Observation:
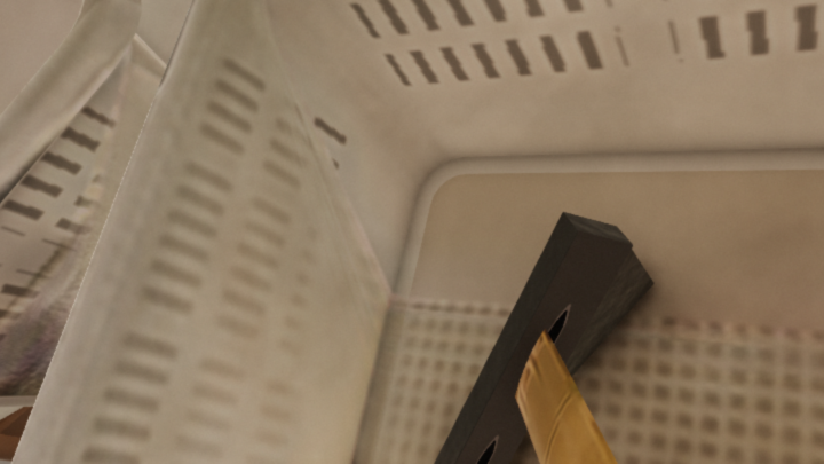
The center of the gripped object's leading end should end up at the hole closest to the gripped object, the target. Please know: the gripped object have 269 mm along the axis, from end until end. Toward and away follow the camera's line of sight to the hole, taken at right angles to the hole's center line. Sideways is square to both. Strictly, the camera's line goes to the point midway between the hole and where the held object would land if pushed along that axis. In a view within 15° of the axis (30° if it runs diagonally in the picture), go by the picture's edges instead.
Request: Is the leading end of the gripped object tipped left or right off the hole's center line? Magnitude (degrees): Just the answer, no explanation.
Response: 1 deg right
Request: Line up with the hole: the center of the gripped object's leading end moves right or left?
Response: Right
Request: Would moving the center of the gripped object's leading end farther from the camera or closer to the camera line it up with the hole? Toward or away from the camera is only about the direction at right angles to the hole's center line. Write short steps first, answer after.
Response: Leading end at (530, 363), hole at (549, 340)
Gap along the axis ≈ 21.5 mm
Pushed straight in, it lands at (513, 330)
Its miss has a component of 25.9 px closer to the camera
Scale that way ≈ 1.69 px/mm
Offset = 25.9 / 1.69 = 15.3 mm
Answer: Farther
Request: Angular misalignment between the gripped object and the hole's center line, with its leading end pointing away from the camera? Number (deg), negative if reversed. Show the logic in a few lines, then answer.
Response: If it were straight, the gripped object would be seen about 46° from end-on
It's seen about 33° from end-on
Its back end leans 46 - 33 = 13° closer to the camera, so its leading end points farther from the camera
Answer: 13
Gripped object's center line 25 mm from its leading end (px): (545, 397)
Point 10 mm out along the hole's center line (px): (557, 355)
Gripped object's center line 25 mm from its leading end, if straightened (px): (552, 407)
